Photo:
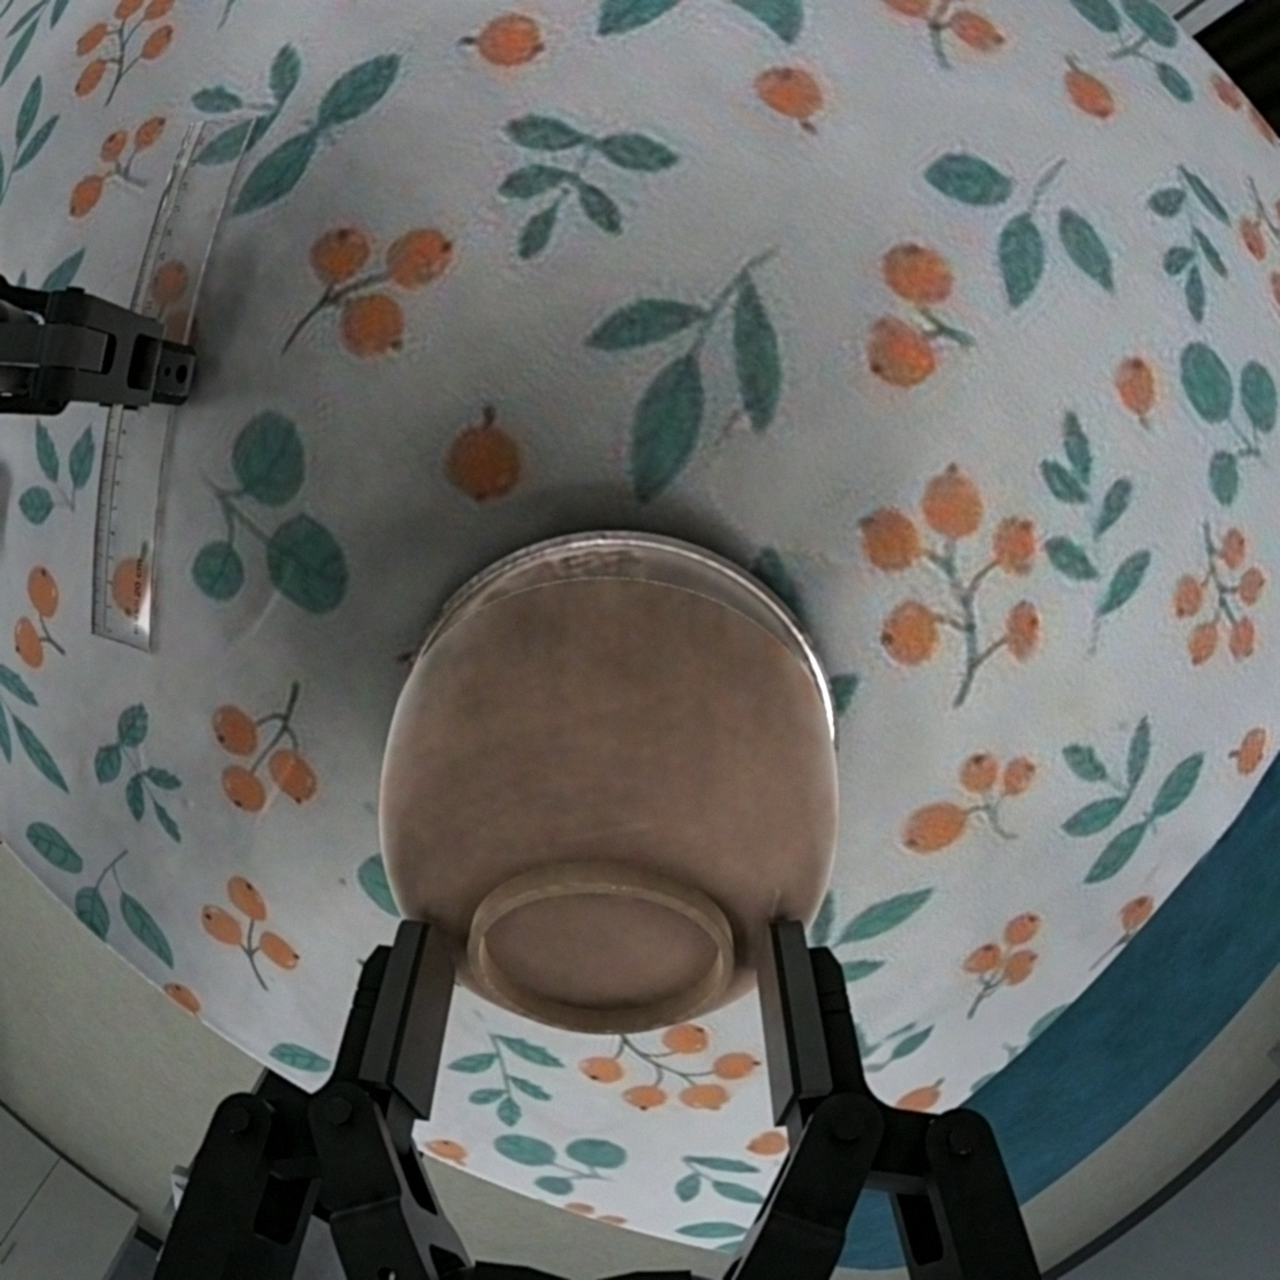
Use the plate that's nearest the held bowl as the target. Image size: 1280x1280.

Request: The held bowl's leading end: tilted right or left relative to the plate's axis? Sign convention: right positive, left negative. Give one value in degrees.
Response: -1

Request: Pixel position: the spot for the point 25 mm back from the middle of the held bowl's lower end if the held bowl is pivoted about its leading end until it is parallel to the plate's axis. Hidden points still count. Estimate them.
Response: [605, 835]

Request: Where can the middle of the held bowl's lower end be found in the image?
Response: [610, 788]

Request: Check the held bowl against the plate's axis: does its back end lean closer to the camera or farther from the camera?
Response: farther

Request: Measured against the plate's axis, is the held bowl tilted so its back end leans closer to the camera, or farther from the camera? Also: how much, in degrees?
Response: 13° farther

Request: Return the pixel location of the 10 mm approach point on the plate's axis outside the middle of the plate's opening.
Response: [613, 778]

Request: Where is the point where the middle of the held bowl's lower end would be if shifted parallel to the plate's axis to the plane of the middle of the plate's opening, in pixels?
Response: [614, 746]

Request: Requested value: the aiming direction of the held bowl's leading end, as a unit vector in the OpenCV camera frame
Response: [0.00, -0.44, 0.90]

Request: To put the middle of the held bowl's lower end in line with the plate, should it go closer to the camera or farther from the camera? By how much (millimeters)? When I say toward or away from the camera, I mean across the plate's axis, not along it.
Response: 6 mm farther

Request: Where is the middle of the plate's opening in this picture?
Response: [614, 764]

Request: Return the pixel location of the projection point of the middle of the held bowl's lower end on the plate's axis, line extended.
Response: [610, 808]
